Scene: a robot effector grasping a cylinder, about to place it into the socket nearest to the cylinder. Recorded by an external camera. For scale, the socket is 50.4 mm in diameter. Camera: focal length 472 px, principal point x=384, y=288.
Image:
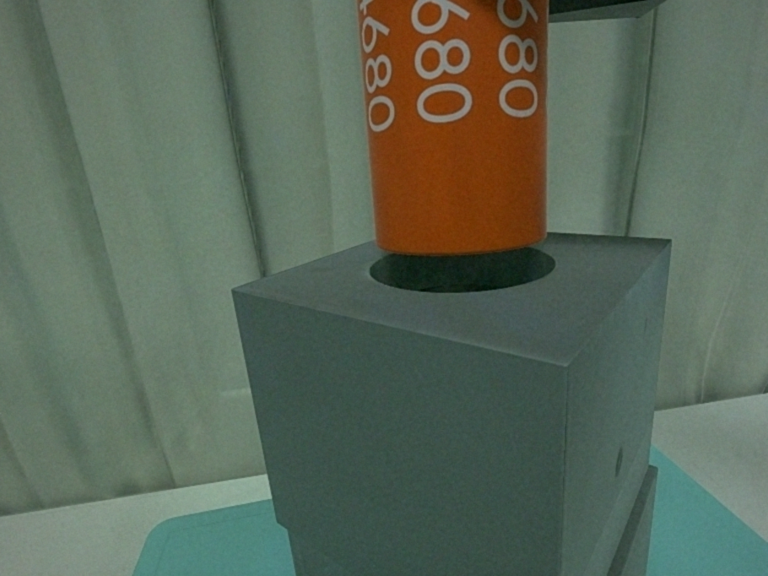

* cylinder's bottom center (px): x=458, y=240
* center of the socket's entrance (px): x=459, y=263
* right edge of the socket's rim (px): x=554, y=258
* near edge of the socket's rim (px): x=460, y=292
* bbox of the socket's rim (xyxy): [370, 242, 555, 292]
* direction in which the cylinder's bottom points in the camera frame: [0.08, 0.97, 0.24]
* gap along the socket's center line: 6 mm
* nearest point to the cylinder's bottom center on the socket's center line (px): x=458, y=240
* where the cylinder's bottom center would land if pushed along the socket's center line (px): x=459, y=262
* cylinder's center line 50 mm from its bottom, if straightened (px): x=451, y=40

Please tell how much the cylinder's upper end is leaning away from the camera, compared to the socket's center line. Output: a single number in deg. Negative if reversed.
4

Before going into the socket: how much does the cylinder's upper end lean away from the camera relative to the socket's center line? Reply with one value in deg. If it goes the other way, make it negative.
4
